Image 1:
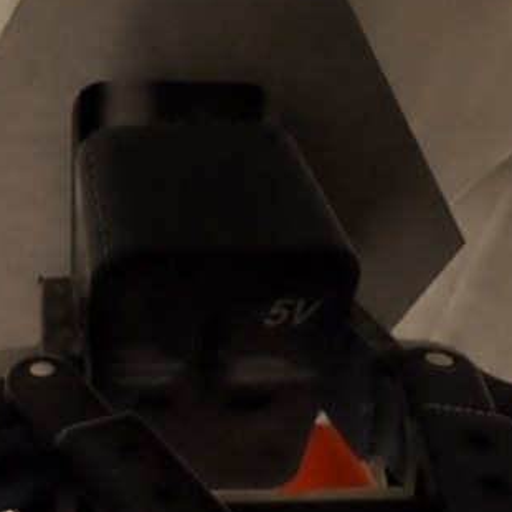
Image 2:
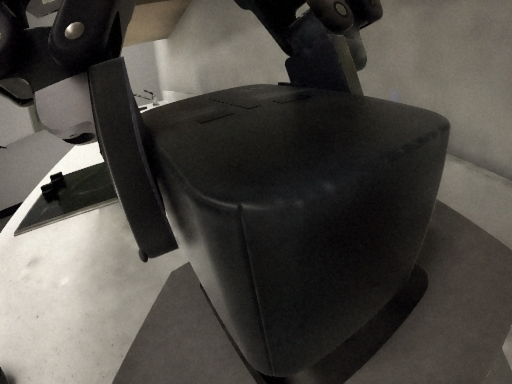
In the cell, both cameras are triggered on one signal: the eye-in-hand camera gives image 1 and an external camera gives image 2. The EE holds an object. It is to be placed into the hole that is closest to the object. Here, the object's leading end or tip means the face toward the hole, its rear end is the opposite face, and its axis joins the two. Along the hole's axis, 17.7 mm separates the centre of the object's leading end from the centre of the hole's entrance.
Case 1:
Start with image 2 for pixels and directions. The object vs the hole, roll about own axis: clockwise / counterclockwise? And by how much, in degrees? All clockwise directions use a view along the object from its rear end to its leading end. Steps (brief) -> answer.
Across its leading end, its midline runs from (195,274) to (326,209)
Matched to the hole, that would run from (195,274) to (326,209)
So it's rolled about 0°
Answer: 0 degrees
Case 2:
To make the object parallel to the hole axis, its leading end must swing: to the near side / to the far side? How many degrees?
17 degrees to the near side
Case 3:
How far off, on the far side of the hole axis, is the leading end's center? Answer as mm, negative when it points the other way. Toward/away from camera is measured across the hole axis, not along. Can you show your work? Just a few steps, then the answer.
Image 2: leading end at (268,239), hole at (288,283)
Image 1: leading end at (173,254), hole at (168,230)
Let g be the gap along the axis, d the offset away from image 2's camera, and s the offset to the right in image 2
s ≈ 0.4 mm
In image 2 it looks 14.4 mm out along the axis: 0.8 g + 0.61 d = 14.4
In image 1 it looks 5.9 mm out along the axis: 0.35 g - 0.85 d + 0.39 s = 5.9
Solving: g = 17.6 mm, d = 0.5 mm
Answer: 0.5
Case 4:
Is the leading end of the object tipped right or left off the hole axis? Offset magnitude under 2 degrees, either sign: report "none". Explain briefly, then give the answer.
Leading end at (268,239)
30 mm back along its center line: (256,144)
If it were straight, that would be at (224,147)
The difference has a component of 28.2 px right
At about 3.94 px/mm, that's 28.2 / 3.94 = 7.2 mm
Its rear end leans asin(7.2 / 30) = 14° that way, so its leading end points left
Answer: Left
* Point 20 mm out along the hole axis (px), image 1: (171,259)
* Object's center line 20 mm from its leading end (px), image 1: (188,316)
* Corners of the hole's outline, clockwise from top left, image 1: (72,79), (282,82), (258,371), (70,358)
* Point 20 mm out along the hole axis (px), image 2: (264,234)
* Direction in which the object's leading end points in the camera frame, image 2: [0.12, 0.85, 0.51]
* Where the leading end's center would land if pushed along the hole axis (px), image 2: (289,281)
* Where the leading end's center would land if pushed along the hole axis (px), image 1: (170,229)
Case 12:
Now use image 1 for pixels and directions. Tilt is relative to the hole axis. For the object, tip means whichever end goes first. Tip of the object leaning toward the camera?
Yes
